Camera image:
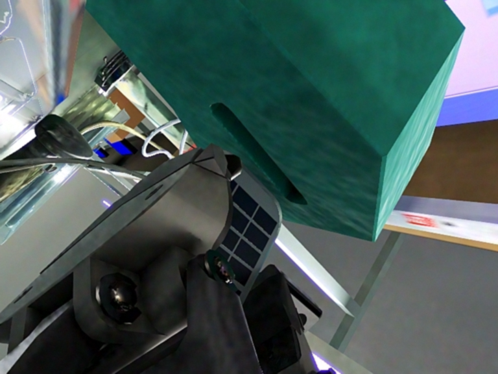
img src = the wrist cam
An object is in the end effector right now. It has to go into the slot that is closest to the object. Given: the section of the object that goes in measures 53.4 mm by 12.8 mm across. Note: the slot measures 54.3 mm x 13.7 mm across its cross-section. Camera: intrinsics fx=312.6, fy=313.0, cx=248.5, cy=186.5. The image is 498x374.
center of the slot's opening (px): (261, 159)
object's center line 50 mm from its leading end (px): (187, 281)

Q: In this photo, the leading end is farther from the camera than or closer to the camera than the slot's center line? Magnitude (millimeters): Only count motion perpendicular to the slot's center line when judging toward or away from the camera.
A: farther, 18.8 mm

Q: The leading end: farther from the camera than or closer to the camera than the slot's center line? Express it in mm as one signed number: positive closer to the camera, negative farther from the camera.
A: -18.8

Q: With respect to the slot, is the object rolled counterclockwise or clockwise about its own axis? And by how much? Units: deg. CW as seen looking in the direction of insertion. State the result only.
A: clockwise, 4.9 degrees

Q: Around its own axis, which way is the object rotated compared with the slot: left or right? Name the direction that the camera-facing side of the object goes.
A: right
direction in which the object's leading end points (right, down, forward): [0.47, -0.80, 0.37]

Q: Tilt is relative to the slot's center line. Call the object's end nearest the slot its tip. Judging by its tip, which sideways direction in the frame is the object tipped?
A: Left

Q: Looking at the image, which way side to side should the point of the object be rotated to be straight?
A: Right
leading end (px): (250, 176)
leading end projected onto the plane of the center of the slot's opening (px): (252, 174)

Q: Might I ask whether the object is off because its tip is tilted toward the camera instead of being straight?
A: No

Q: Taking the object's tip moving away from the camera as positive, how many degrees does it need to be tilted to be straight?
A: -4.3°
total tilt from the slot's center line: 7.8 degrees
